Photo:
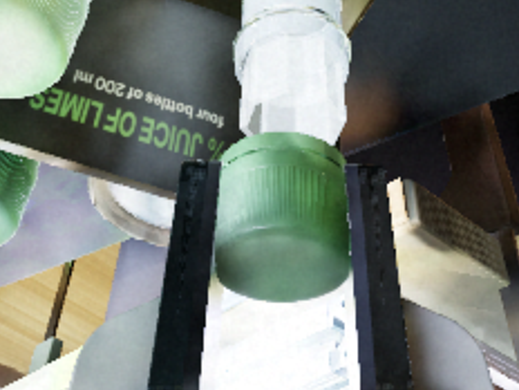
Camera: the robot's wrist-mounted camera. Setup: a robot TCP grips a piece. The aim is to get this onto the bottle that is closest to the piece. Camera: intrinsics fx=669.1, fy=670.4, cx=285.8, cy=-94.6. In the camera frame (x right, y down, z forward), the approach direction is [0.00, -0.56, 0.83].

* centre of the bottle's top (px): [292, 123]
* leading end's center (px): [282, 171]
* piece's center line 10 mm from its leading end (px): [282, 221]
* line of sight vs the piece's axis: 56°
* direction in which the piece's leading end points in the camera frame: [0.00, -0.56, 0.83]
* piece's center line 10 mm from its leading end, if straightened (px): [282, 221]
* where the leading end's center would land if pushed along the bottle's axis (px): [282, 145]
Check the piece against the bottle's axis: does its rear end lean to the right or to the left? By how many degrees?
0°
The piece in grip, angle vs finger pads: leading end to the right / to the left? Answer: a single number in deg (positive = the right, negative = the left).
0
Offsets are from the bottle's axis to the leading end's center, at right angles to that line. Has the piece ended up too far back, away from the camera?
Yes
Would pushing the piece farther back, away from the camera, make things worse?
Yes
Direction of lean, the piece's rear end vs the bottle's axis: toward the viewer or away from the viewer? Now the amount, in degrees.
0°
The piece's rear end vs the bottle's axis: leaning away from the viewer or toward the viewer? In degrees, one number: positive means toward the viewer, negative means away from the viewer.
0
